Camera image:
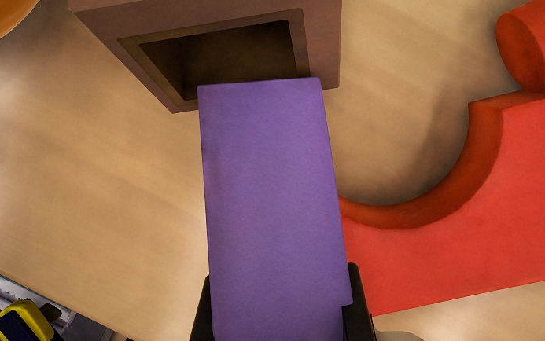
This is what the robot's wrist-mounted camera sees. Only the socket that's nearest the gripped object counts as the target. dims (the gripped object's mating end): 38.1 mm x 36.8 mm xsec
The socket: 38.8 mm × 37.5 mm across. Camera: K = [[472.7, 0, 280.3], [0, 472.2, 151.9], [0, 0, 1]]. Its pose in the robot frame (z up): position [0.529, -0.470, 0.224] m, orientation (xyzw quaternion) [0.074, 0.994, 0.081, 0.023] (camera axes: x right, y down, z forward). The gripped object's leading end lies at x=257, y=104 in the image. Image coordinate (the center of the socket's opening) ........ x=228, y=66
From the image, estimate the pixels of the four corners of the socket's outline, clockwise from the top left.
x=136, y=44, x=287, y=18, x=299, y=82, x=184, y=101
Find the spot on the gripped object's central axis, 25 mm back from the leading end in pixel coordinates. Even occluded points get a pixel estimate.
x=265, y=177
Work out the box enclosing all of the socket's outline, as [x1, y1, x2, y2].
[136, 18, 299, 101]
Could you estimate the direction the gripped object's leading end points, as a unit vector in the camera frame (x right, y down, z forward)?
[-0.12, -0.95, 0.28]
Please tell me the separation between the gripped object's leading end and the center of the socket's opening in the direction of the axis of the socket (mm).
3
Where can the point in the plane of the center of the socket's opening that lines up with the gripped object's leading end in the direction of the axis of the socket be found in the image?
x=256, y=97
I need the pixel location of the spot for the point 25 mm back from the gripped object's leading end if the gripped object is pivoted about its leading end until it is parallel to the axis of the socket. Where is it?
x=265, y=177
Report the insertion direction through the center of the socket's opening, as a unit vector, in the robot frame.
[0.00, -0.91, -0.42]
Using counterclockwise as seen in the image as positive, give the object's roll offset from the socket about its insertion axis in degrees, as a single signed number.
-11.1
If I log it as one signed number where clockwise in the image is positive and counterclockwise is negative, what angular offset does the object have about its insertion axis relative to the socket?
11.1°
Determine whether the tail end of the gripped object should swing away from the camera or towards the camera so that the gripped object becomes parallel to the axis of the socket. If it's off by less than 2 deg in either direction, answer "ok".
ok
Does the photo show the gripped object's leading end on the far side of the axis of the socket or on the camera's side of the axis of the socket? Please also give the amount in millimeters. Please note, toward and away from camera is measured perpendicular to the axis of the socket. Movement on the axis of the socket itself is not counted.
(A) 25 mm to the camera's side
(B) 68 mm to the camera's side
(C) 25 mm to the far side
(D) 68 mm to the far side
C
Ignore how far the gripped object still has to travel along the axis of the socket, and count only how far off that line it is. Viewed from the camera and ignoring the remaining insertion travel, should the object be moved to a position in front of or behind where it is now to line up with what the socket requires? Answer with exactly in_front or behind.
in_front
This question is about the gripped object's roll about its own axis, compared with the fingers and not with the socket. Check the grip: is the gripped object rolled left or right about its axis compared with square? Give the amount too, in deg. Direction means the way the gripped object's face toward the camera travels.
9.4 deg right
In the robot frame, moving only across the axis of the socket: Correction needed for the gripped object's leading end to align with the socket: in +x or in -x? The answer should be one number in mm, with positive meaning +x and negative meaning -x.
4
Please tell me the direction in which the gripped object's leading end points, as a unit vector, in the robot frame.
[-0.01, -0.90, -0.43]
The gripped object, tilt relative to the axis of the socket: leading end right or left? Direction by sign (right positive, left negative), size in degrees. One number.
0.4
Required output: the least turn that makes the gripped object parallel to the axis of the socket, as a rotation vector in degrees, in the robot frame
[-1, 0, 0]
